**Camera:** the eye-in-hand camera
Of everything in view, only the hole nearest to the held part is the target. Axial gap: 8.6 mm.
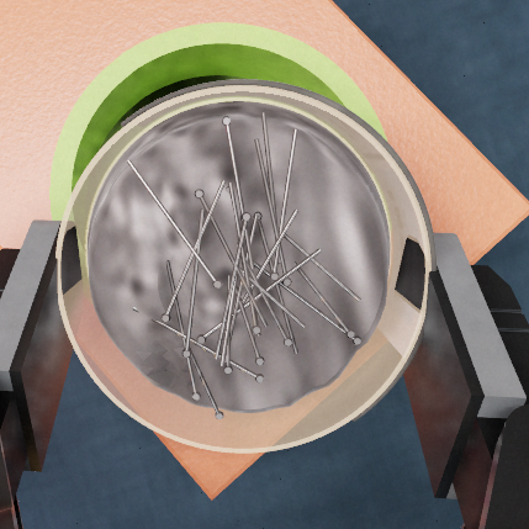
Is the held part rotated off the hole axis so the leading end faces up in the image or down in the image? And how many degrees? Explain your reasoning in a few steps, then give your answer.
Leading end at (235, 251)
30 mm back along its center line: (239, 281)
If it were straight, that would be at (247, 234)
The difference has a component of 46.3 px down in the image
At about 6.75 px/mm, that's 46.3 / 6.75 = 6.9 mm
Its tail end leans asin(6.9 / 30) = 13° that way, so its leading end points up in the image
Final answer: 13 degrees up
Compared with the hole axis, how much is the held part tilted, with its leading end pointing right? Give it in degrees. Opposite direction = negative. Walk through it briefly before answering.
Leading end at (235, 251)
30 mm back along its center line: (239, 281)
If it were straight, that would be at (247, 234)
The difference has a component of 8.2 px left
At about 6.8 px/mm, that's 8.2 / 6.8 = 1.2 mm
Its tail end leans asin(1.2 / 30) = 2° that way, so its leading end points right
Final answer: 2
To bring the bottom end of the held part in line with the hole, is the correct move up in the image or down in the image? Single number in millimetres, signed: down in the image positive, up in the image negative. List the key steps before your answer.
Leading end at (235, 251), hole at (220, 188)
Gap along the axis ≈ 8.6 mm
Pushed straight in, it lands at (233, 254)
Its miss has a component of 66.7 px down in the image
Scale that way ≈ 4.87 px/mm
Offset = 66.7 / 4.87 = 13.7 mm
Final answer: -13.7
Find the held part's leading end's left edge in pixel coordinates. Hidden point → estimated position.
(84, 250)
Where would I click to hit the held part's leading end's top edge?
(234, 95)
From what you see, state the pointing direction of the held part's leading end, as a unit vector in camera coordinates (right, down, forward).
[0.09, -0.12, 0.99]
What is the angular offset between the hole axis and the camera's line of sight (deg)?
10
